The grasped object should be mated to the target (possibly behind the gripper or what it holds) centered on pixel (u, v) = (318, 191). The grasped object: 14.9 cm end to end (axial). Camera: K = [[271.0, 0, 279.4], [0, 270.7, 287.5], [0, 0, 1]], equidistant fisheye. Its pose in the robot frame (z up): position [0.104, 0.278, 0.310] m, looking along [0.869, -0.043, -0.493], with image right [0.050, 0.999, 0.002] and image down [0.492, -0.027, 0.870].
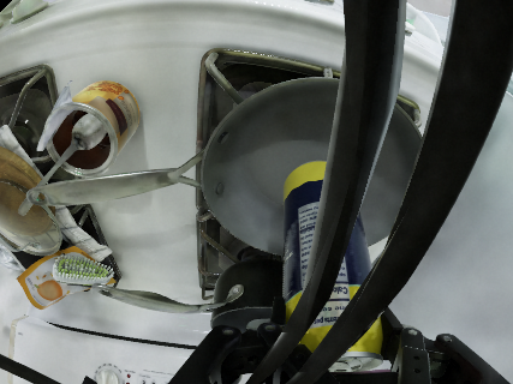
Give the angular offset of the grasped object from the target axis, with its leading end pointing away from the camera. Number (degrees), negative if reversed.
-1
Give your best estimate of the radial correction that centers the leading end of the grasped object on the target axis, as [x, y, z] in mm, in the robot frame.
[14.6, 2.0, 0.0]
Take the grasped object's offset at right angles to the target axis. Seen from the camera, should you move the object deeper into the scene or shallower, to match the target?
Deeper
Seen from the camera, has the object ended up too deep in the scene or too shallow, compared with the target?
Too shallow
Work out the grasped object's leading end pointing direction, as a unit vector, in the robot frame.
[-0.02, 0.01, -1.00]
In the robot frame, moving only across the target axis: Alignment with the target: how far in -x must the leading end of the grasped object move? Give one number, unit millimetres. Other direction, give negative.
-14.6
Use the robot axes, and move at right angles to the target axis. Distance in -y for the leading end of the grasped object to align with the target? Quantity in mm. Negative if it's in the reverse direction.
-2.0
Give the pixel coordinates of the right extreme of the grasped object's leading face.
(346, 179)
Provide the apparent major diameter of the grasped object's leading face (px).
58 px
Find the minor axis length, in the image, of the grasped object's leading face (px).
44 px
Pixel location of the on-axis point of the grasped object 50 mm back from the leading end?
(323, 227)
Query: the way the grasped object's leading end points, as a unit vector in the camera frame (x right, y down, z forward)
[0.01, -0.88, 0.47]
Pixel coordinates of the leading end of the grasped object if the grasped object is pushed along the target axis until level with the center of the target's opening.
(317, 178)
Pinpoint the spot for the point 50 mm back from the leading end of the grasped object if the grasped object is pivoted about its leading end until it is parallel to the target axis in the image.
(324, 226)
